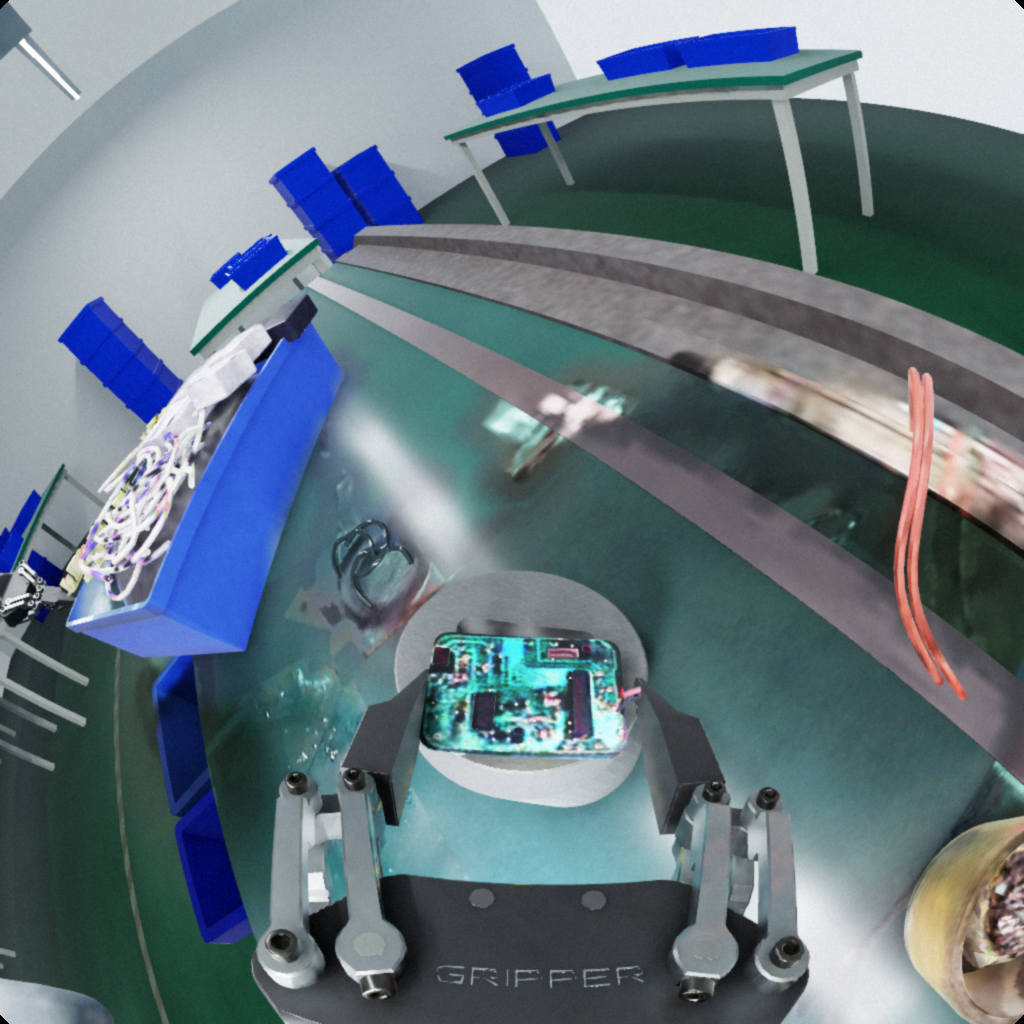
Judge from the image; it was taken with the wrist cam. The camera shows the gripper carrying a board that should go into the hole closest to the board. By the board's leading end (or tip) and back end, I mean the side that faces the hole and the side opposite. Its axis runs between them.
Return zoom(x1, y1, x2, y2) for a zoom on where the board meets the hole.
zoom(290, 520, 690, 920)
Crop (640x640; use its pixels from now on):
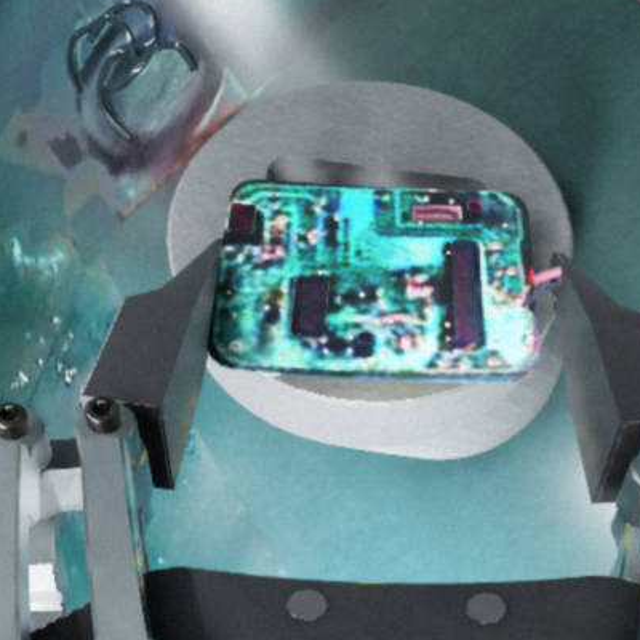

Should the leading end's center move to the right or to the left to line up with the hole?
left

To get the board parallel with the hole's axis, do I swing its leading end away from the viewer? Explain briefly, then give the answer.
If it were straight, the board would be seen about 29° from end-on
It's seen about 23° from end-on
Its back end leans 29 - 23 = 6° toward the viewer, so its leading end points away from the viewer
=> no

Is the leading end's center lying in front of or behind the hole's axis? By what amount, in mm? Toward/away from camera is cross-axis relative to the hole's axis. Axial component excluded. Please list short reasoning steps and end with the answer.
Leading end at (377, 324), hole at (371, 218)
Gap along the axis ≈ 7.2 mm
Pushed straight in, it lands at (375, 339)
Its miss has a component of 120.2 px toward the viewer
Scale that way ≈ 3.45 px/mm
Offset = 120.2 / 3.45 = 34.8 mm
=> in front, 34.8 mm
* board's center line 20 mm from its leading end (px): (381, 286)
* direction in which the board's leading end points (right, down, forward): [-0.02, 0.73, 0.68]
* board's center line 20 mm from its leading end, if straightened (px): (382, 275)
